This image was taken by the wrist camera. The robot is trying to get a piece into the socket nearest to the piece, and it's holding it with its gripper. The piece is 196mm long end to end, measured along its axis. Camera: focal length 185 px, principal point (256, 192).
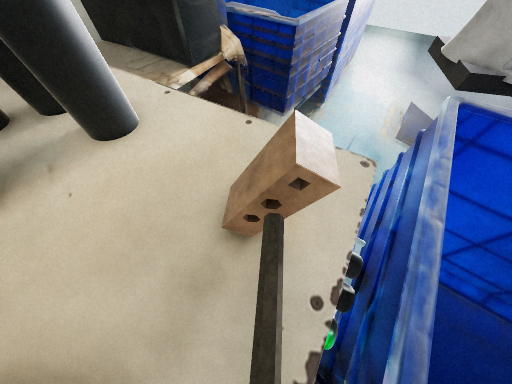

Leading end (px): (274, 217)
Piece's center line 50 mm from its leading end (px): (267, 343)
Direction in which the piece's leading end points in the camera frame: [0.10, -0.81, 0.57]
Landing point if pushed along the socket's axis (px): (275, 196)
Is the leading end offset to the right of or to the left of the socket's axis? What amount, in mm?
Right, 2.0 mm
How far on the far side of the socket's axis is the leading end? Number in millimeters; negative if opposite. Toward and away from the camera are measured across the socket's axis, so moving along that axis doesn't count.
-8.2
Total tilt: 0.7°
